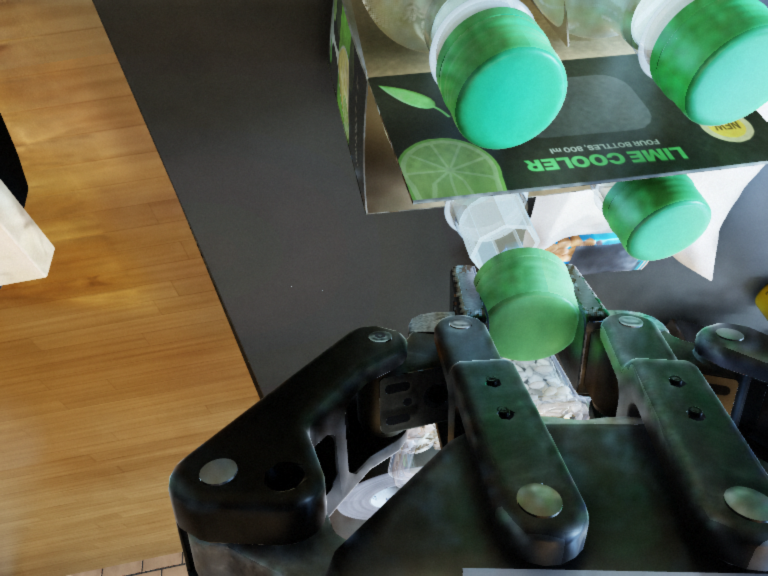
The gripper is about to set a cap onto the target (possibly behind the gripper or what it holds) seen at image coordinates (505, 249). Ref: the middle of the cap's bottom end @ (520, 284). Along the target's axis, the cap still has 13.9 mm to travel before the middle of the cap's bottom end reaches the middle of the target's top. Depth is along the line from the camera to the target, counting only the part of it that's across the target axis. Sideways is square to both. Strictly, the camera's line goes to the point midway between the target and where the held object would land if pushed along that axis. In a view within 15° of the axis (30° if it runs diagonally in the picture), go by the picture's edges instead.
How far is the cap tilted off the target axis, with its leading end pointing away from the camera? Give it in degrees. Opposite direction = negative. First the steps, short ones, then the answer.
If it were straight, the cap would be seen about 55° from end-on
It's seen about 42° from end-on
Its rear end leans 55 - 42 = 13° towards the camera, so its leading end points away from the camera
=> 13

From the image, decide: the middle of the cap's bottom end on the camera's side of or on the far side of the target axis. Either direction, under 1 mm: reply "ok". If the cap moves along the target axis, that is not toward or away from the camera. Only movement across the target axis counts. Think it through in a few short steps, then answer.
Leading end at (520, 284), target at (505, 249)
Gap along the axis ≈ 13.9 mm
Pushed straight on, it lands at (505, 248)
Its miss has a component of 1.0 px towards the camera
Scale that way ≈ 2.18 px/mm
Offset = 1.0 / 2.18 = 0.5 mm
=> ok

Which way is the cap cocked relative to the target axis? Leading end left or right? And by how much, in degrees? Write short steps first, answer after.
Leading end at (520, 284)
10 mm back along its center line: (526, 309)
If it were straight, that would be at (532, 313)
The difference has a component of 4.5 px left
At about 3.93 px/mm, that's 4.5 / 3.93 = 1.1 mm
Its rear end leans asin(1.1 / 10) = 6° that way, so its leading end points right
=> Right, 6 degrees

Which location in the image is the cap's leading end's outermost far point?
(532, 316)

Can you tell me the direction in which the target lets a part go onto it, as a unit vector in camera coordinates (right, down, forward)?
[-0.17, -0.76, 0.63]

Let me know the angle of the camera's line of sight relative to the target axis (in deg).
51 degrees

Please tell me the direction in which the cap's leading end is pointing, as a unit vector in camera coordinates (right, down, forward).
[0.03, -0.66, 0.75]
